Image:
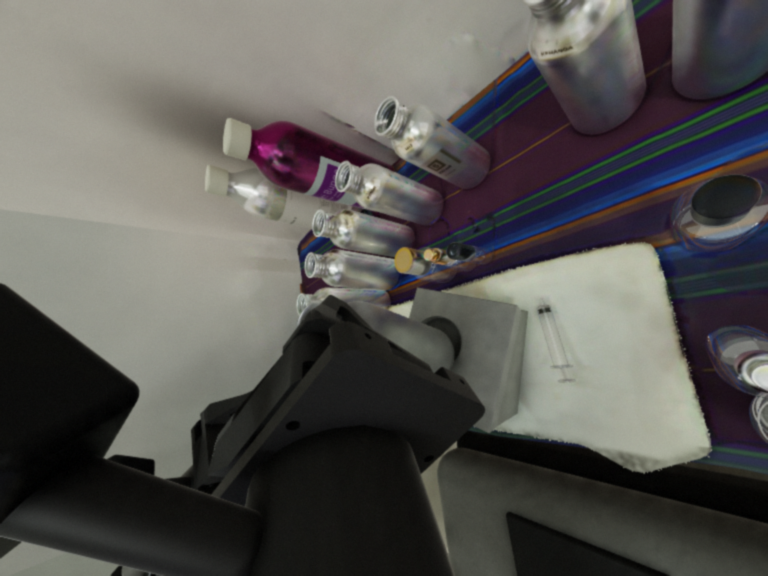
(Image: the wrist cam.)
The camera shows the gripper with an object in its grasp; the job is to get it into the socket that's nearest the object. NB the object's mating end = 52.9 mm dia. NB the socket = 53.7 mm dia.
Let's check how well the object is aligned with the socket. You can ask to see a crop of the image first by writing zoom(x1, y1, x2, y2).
zoom(360, 280, 510, 430)
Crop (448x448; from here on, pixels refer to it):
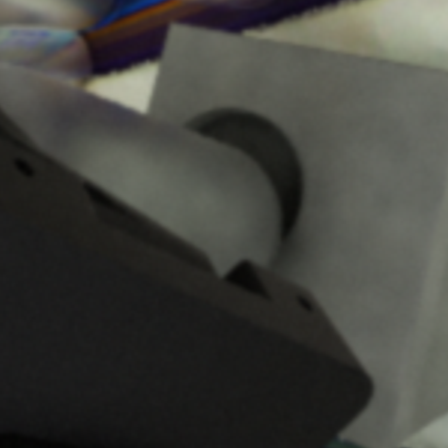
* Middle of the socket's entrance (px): (226, 183)
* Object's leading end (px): (211, 221)
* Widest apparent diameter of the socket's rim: 156 px
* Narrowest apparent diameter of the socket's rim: 145 px
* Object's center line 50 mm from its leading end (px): (129, 204)
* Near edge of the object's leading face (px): (282, 235)
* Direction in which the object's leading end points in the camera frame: [0.62, 0.29, 0.73]

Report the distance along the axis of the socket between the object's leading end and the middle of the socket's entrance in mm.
Unclear from this far: roughly 0 to 9 mm. A closer look would help.
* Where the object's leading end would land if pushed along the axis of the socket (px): (216, 222)
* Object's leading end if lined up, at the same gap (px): (221, 182)
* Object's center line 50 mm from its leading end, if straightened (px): (145, 213)

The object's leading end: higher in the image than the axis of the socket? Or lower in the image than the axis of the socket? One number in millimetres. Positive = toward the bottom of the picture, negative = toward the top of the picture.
13.6

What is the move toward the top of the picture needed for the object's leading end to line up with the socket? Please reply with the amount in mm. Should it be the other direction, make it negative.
13.6

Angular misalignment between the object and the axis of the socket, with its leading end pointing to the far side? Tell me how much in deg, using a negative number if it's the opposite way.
-7

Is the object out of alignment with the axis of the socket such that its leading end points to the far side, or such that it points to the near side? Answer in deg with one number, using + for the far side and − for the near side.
-7
